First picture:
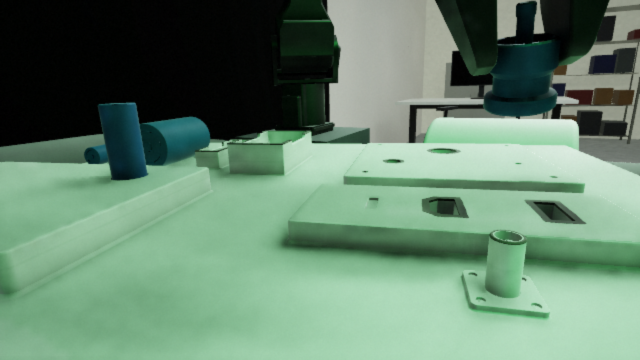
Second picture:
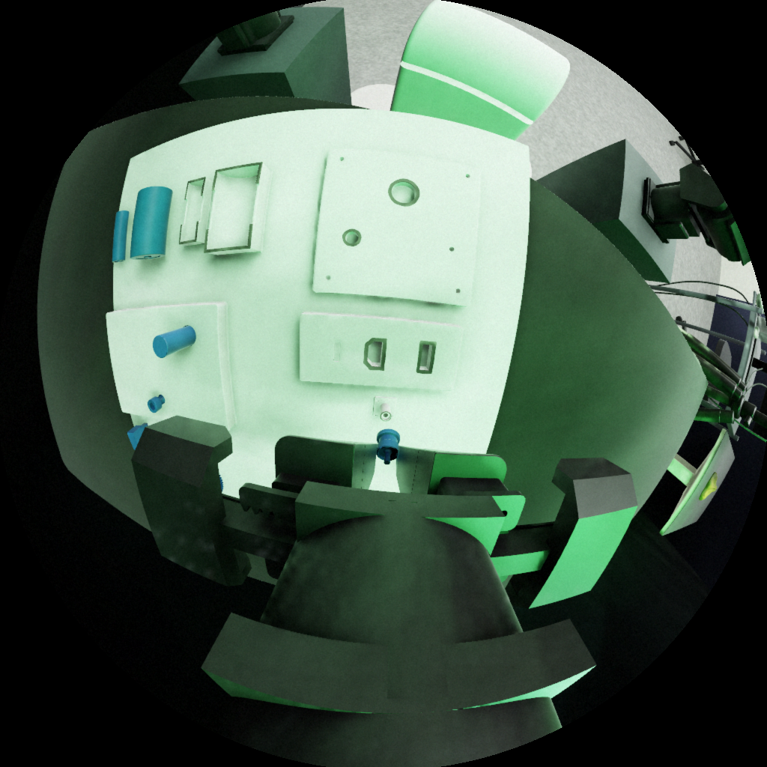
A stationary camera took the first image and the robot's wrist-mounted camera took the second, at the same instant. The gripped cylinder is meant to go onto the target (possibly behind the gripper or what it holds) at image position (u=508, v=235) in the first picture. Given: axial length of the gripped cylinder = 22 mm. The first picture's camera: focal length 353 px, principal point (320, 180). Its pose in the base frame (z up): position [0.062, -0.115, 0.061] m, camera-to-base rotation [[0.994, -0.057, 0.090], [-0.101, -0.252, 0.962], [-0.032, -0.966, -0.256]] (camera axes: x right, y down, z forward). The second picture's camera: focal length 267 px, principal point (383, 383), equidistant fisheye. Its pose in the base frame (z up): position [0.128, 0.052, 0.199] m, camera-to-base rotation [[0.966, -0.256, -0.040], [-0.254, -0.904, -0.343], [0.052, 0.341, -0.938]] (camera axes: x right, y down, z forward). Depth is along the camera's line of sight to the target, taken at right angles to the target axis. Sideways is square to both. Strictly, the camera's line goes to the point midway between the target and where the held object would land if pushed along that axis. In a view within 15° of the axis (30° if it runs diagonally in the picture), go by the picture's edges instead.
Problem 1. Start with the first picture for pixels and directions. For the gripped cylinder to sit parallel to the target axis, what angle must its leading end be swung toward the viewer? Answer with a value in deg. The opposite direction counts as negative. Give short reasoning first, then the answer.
If it were straight, the gripped cylinder would be seen about 86° from end-on
It's seen about 72° from end-on
Its rear end leans 86 - 72 = 14° toward the viewer, so its leading end points away from the viewer
Final answer: 14
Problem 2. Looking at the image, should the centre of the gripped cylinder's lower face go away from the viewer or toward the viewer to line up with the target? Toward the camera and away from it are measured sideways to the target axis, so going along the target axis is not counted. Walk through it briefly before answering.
The first picture: leading end at (518, 107), target at (508, 235)
The second picture: leading end at (388, 436), target at (385, 416)
Let g be the gap along the axis, d the offset away from the first picture's camera, and s the offset to the right in the first picture
s ≈ -0.9 mm
In the first picture it looks 29.8 mm out along the axis: 0.93 g + 0.37 d = 29.8
In the second picture it looks 12.7 mm out along the axis: 0.46 g - 0.79 d + 0.4 s = 12.7
Solving: g = 31.4 mm, d = 1.7 mm
Final answer: toward
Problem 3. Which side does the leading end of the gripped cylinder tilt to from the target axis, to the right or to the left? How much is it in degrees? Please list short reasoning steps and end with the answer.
Leading end at (518, 107)
20 mm back along its center line: (526, 13)
If it were straight, that would be at (528, 13)
The difference has a component of 1.9 px to the left
At about 5.45 px/mm, that's 1.9 / 5.45 = 0.3 mm
Its rear end leans asin(0.3 / 20) = 1° that way, so its leading end points to the right
Final answer: right, 1°
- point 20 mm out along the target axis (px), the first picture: (516, 157)
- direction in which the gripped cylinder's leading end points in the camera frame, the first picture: [0.16, 0.88, 0.45]
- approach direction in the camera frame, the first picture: [0.03, 0.97, 0.26]
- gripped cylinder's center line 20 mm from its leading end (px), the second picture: (387, 460)
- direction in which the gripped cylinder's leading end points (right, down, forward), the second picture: [0.05, -0.54, 0.84]
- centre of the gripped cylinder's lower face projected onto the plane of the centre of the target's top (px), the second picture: (385, 414)
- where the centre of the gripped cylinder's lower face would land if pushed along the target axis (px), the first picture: (504, 232)
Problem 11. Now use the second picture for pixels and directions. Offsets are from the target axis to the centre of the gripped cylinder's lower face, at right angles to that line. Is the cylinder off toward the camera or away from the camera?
toward the camera
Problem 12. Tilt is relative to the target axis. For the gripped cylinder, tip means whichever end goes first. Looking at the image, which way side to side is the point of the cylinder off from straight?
Right
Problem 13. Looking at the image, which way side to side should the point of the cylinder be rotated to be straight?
Left
